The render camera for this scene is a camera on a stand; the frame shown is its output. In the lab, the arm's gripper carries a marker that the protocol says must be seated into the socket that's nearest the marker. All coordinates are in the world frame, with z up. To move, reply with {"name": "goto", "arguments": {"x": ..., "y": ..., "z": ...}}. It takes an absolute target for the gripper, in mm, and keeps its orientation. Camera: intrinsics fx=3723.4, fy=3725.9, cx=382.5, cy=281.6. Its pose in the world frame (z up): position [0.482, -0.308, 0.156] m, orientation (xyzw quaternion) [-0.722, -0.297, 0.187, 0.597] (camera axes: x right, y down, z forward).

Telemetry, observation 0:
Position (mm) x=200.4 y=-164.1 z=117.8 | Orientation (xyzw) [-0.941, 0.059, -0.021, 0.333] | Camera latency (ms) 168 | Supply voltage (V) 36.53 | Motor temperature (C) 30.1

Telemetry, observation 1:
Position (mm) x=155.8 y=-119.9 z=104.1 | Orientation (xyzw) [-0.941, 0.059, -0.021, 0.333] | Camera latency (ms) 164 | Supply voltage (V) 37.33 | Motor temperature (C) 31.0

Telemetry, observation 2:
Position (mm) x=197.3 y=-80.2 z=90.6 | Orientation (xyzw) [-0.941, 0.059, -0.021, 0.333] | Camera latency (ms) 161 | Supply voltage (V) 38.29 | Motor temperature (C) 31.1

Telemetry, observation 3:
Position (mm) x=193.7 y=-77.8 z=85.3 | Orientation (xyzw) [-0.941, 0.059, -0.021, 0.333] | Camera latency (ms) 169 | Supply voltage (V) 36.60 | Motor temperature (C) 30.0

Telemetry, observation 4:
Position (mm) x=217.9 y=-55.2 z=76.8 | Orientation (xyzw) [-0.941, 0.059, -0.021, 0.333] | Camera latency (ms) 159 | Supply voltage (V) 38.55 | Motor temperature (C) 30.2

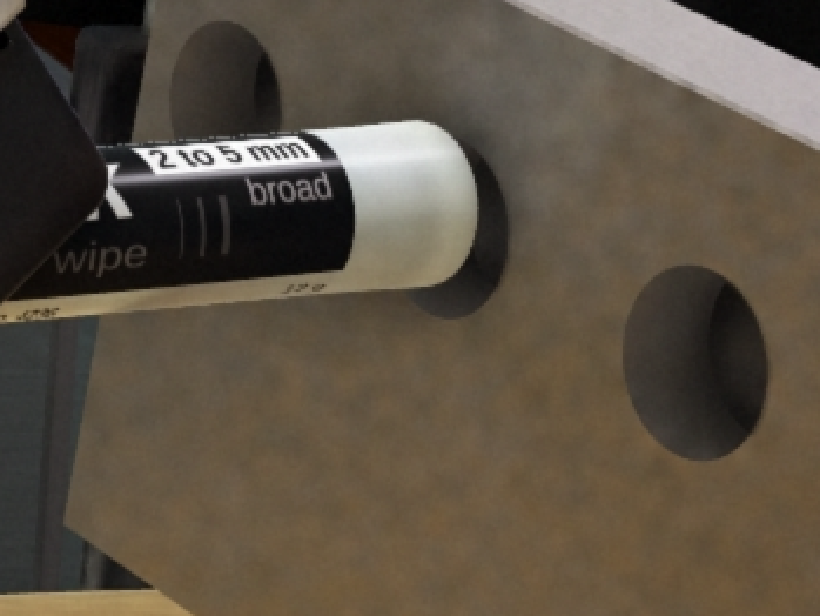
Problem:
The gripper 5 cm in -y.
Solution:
{"name": "goto", "arguments": {"x": 217.9, "y": -105.2, "z": 76.8}}

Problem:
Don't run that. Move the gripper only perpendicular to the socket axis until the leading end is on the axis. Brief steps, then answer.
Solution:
Now at x=217.9 y=-55.2 z=76.8
Move by x=-0.2 y=0.0 z=-3.0
x: 217.9 - 0.2 = 217.7
y: -55.2 + 0.0 = -55.2
z: 76.8 - 3.0 = 73.8
Answer: {"name": "goto", "arguments": {"x": 217.7, "y": -55.2, "z": 73.8}}
